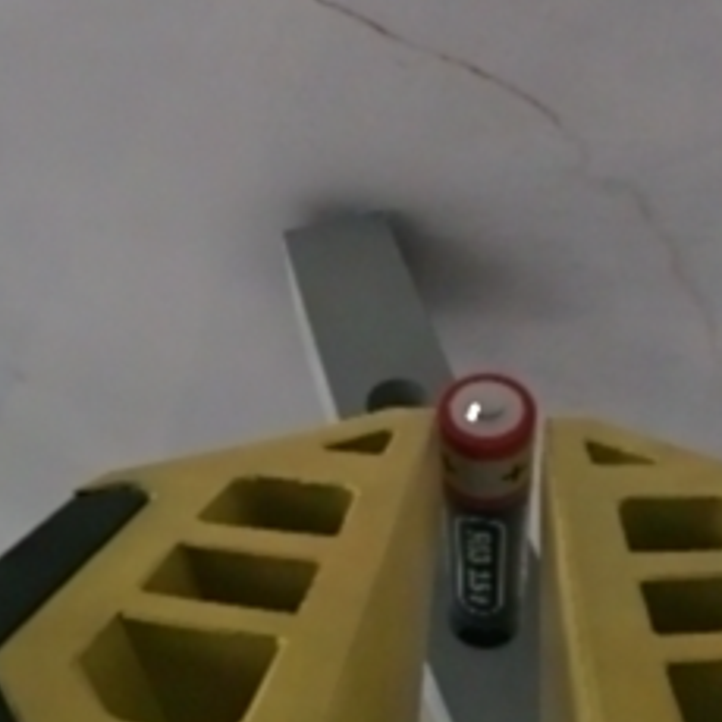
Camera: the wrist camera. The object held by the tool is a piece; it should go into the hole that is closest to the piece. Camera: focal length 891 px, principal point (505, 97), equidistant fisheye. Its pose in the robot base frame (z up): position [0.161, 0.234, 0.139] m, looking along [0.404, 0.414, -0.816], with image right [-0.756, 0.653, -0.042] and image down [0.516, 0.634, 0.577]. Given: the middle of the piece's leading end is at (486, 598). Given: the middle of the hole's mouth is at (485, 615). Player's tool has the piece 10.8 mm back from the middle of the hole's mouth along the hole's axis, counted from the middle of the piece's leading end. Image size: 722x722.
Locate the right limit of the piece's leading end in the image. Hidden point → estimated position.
(524, 599)
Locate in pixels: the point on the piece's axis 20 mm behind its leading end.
(486, 526)
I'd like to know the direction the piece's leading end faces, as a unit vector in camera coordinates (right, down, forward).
[-0.02, 0.85, 0.52]
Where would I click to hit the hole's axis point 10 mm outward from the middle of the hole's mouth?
(486, 590)
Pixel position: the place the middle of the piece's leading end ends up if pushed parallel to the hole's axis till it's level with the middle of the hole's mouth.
(485, 624)
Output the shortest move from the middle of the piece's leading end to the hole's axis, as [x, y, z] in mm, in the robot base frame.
[0.1, -0.1, -1.5]
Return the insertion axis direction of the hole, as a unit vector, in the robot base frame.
[0.68, 0.73, 0.00]
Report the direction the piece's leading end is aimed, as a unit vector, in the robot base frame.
[0.66, 0.75, 0.07]
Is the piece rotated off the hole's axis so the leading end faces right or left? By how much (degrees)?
1° right
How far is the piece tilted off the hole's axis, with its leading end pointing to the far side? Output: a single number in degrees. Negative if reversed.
-4
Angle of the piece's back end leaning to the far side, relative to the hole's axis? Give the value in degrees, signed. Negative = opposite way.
+4
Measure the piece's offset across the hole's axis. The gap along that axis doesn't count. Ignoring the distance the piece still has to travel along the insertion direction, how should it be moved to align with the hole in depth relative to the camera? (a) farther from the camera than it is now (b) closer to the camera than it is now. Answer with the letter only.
a
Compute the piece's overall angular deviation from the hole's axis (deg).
4
